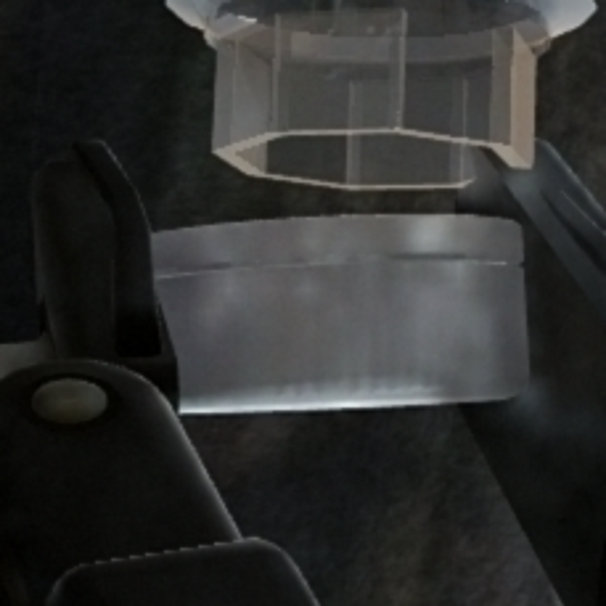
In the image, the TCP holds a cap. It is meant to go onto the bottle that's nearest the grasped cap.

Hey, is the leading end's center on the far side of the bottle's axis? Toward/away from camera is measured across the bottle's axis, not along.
No
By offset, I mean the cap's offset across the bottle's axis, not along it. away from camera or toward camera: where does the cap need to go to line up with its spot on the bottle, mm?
away from camera, 3 mm
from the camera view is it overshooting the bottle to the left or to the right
to the left
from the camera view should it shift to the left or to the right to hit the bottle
to the right
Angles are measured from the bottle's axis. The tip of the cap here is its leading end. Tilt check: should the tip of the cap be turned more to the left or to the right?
right
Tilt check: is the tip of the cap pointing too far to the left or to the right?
left
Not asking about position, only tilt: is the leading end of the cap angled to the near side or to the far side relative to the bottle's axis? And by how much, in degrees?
Near side, 4 deg
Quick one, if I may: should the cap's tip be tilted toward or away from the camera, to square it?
Away
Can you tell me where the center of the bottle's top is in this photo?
(373, 161)
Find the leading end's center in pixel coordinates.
(317, 235)
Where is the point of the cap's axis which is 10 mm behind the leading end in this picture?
(324, 375)
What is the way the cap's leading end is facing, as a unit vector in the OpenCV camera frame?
[-0.04, -0.99, 0.10]
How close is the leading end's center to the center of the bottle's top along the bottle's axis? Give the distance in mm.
6 mm
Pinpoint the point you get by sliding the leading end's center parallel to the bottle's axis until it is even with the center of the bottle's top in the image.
(320, 151)
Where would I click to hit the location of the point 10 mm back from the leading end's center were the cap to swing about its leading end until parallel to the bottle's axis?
(311, 374)
